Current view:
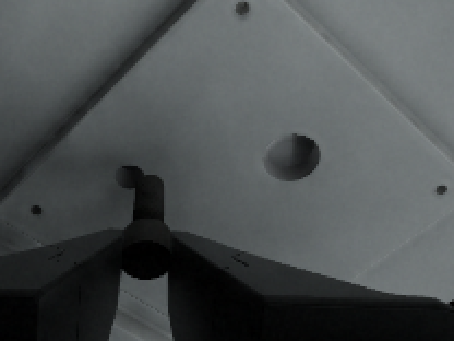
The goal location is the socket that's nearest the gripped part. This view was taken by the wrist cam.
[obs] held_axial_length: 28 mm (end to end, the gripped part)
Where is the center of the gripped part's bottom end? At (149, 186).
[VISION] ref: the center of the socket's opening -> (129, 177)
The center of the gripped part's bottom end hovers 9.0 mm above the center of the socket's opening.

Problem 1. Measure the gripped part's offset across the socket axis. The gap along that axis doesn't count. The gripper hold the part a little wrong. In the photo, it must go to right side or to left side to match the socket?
Left side

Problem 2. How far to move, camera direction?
4.8 mm away from the camera.

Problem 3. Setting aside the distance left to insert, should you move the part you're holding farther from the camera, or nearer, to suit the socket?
Farther
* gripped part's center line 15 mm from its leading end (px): (148, 222)
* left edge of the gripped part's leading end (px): (135, 185)
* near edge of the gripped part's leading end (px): (151, 174)
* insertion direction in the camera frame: [-0.05, -0.47, 0.88]
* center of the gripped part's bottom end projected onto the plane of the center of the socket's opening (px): (151, 166)
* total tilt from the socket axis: 2 deg
